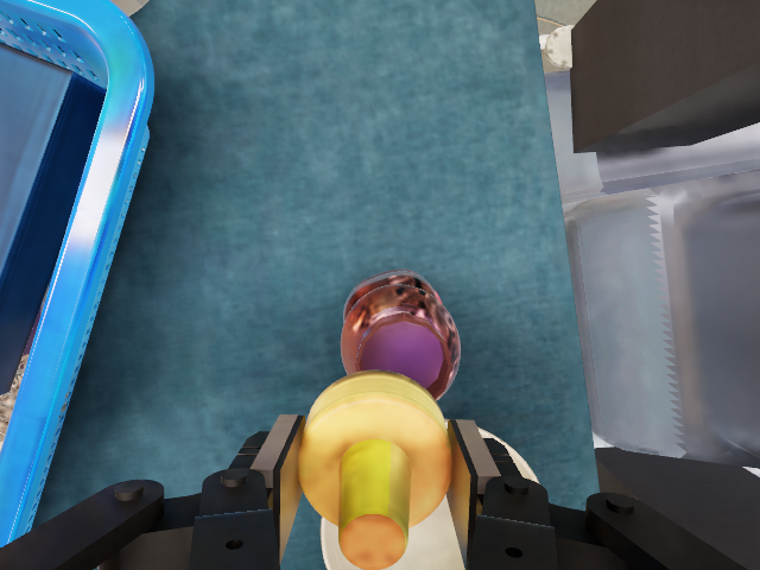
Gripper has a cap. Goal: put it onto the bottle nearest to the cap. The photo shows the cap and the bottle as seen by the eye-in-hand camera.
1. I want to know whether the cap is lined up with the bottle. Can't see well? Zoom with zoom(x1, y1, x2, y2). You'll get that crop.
zoom(150, 200, 520, 570)
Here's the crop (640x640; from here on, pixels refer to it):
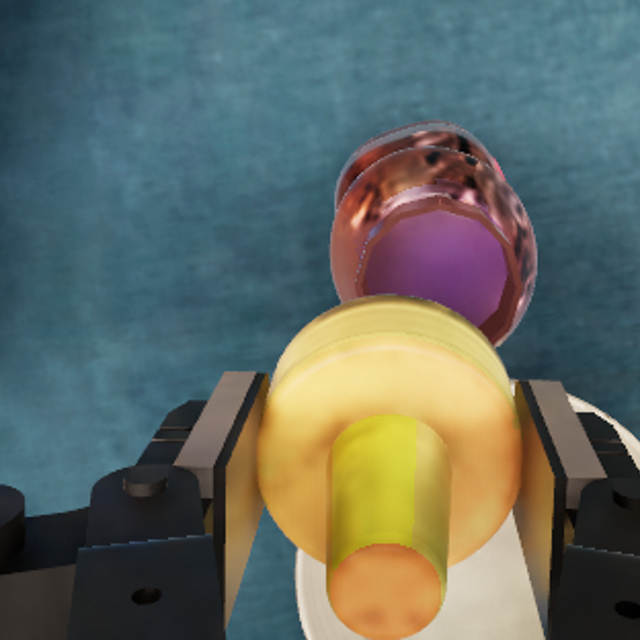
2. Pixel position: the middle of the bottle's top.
(438,286)
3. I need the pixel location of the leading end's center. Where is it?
(390,404)
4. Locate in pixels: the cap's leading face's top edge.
(390,291)
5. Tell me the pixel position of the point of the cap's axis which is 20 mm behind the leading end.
(389,468)
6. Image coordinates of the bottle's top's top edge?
(438,204)
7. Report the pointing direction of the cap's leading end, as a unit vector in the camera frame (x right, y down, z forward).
[0.01, -0.21, 0.98]
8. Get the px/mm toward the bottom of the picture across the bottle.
4.7
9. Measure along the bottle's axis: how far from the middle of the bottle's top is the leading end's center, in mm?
Hard to tell from nearly end-on: about 32 to 53 mm. A side view would help.
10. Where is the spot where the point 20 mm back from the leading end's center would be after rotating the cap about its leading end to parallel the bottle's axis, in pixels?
(389,450)
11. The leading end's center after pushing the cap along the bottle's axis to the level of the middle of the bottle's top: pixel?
(392,341)
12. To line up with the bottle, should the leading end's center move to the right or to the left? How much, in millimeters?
9.7 mm right
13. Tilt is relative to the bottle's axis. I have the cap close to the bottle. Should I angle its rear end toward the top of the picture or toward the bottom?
Top
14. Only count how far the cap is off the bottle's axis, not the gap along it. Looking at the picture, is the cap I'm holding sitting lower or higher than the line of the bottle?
lower
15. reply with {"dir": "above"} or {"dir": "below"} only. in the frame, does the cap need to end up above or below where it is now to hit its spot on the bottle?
{"dir": "above"}
